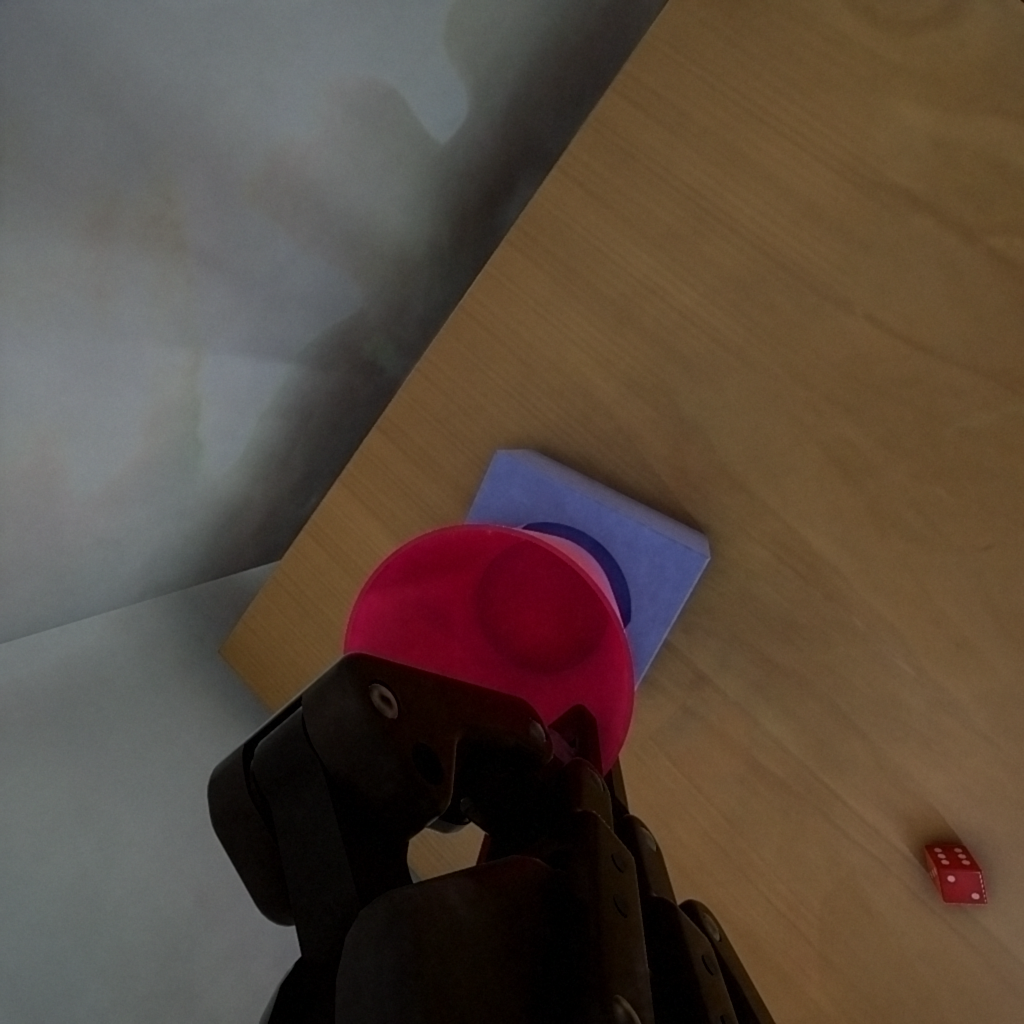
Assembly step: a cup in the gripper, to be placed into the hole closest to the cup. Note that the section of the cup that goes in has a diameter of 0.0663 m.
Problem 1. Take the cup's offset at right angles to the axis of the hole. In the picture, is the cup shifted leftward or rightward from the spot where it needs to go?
It's shifted leftward.
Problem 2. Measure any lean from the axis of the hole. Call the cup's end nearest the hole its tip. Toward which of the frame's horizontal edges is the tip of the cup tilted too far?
Toward the bottom edge
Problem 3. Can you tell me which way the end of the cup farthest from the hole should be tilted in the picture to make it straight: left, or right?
Left
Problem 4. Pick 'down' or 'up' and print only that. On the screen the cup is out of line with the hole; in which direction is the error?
up
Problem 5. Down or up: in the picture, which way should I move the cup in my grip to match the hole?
down
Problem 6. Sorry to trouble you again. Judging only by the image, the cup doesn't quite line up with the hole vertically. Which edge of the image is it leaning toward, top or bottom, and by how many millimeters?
Top, 0.8 mm
